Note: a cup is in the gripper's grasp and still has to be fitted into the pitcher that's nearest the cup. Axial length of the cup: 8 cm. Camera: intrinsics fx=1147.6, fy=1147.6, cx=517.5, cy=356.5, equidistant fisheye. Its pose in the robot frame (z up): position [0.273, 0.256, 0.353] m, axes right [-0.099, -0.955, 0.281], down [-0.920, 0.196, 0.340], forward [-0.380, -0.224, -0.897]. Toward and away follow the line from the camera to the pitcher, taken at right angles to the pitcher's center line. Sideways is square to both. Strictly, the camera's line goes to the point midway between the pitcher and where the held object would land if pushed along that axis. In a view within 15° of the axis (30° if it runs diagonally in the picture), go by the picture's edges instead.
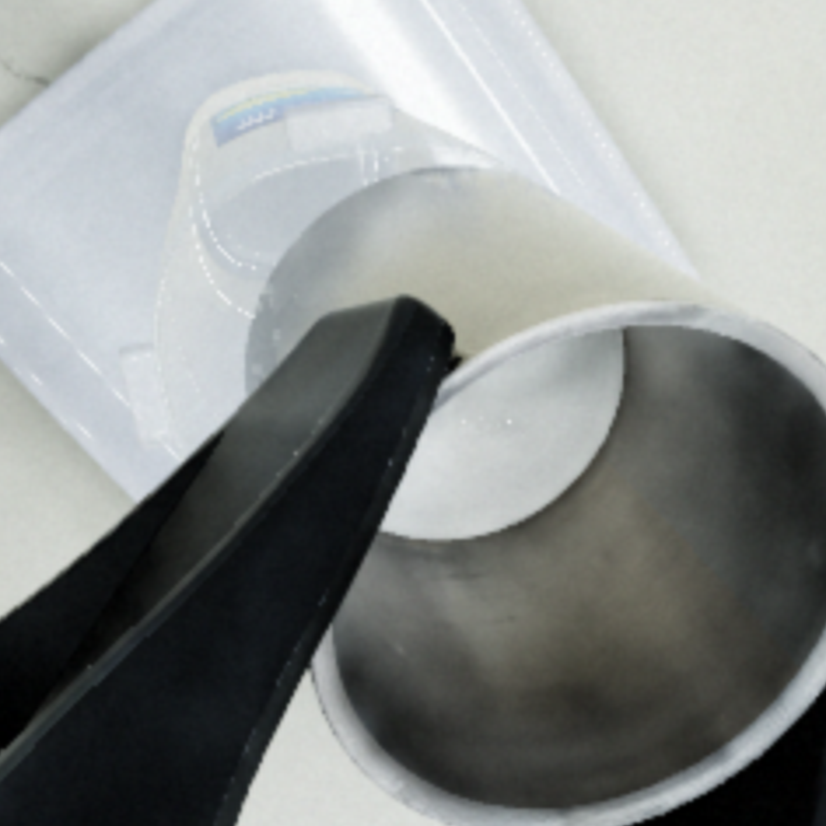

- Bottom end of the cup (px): (446, 364)
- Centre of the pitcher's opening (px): (386, 365)
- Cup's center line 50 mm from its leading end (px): (537, 489)
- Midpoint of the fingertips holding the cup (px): (624, 517)
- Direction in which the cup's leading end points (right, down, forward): [-0.30, -0.33, 0.90]
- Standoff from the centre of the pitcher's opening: 1 mm
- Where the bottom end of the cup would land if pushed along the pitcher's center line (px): (445, 362)
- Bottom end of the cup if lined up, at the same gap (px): (387, 367)

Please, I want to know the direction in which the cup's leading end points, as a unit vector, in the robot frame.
[-0.01, 0.02, -1.00]

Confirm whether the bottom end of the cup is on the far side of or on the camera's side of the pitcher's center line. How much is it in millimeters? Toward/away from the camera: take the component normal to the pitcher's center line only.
Far side, 5 mm

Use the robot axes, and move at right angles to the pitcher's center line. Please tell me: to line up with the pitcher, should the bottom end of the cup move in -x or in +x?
+x

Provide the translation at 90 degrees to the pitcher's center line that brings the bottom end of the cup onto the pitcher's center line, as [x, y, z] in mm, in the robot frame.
[1.7, 10.3, 0.0]
